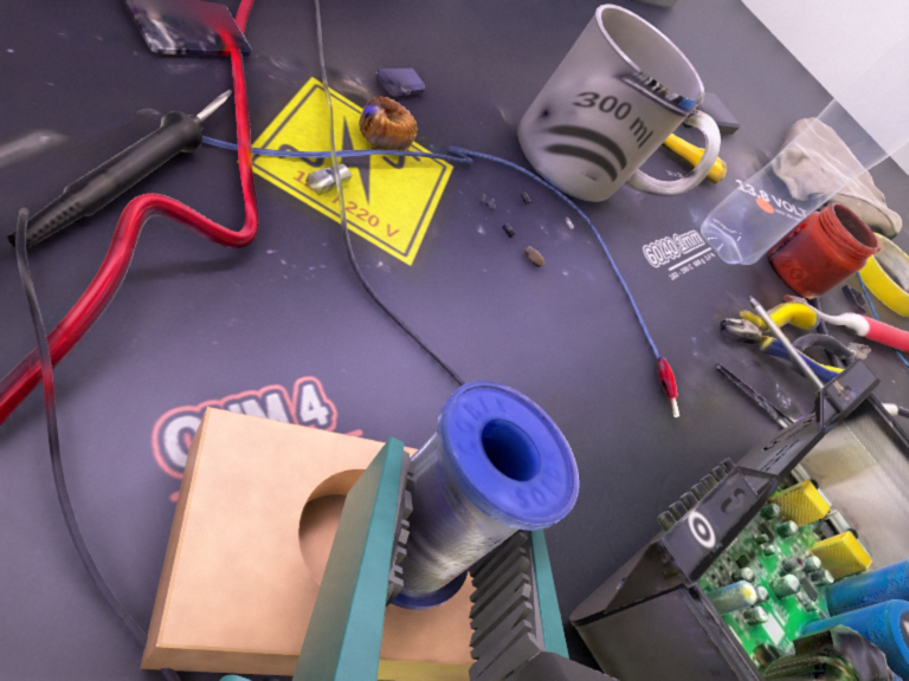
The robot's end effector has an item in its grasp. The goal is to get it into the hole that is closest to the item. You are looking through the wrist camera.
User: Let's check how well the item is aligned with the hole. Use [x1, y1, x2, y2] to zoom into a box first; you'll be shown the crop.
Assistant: [130, 271, 540, 681]
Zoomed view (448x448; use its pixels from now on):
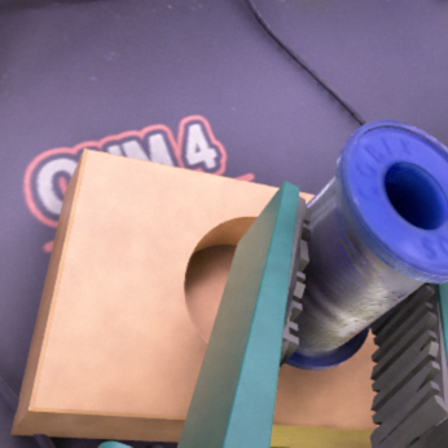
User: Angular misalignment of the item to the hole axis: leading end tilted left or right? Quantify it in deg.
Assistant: 4 deg left
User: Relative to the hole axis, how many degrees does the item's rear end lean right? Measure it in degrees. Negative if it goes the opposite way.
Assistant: +4
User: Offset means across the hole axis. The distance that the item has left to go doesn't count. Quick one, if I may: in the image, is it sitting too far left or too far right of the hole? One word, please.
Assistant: right
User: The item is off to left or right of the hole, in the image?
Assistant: Right
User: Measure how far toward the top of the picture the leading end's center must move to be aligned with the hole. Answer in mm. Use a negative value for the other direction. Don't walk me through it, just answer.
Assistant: +6.7
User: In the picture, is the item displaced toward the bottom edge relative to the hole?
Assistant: Yes
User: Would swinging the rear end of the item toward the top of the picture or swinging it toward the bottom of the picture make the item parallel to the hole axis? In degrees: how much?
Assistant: 8 deg down
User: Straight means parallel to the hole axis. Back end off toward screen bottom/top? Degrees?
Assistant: Toward screen top, 8°
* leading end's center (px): [303, 296]
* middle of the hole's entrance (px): [259, 288]
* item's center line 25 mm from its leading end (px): [352, 251]
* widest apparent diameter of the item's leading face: 151 px
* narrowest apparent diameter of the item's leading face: 120 px
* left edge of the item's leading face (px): [234, 280]
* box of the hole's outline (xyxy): [184, 216, 328, 367]
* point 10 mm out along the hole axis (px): [273, 276]
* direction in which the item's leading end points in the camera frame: [-0.52, 0.62, 0.58]
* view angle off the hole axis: 29 deg
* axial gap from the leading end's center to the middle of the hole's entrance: 17.0 mm
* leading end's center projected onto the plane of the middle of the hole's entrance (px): [278, 315]
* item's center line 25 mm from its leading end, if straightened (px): [347, 263]
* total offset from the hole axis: 9.1 mm
